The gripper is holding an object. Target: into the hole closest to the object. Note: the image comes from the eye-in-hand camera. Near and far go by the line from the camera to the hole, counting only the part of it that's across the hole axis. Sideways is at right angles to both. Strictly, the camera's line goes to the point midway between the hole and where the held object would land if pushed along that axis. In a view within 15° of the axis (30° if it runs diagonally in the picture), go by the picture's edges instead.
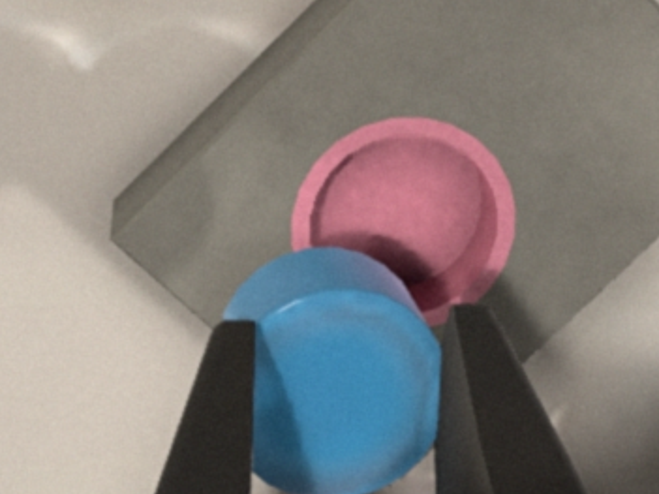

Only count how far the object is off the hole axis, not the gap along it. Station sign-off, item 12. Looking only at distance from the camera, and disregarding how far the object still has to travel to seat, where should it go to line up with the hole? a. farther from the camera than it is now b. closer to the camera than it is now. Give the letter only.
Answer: b
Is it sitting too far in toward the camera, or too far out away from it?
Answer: Too far out away from it
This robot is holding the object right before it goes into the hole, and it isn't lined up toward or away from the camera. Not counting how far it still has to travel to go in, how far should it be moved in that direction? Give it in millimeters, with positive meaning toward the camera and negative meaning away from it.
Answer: +0.9 mm
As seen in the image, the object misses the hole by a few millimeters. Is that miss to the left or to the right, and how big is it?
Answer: To the left, 12.1 mm
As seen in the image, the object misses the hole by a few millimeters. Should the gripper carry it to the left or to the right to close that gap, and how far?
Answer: To the right, 12.1 mm
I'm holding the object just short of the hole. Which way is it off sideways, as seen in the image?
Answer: Left.
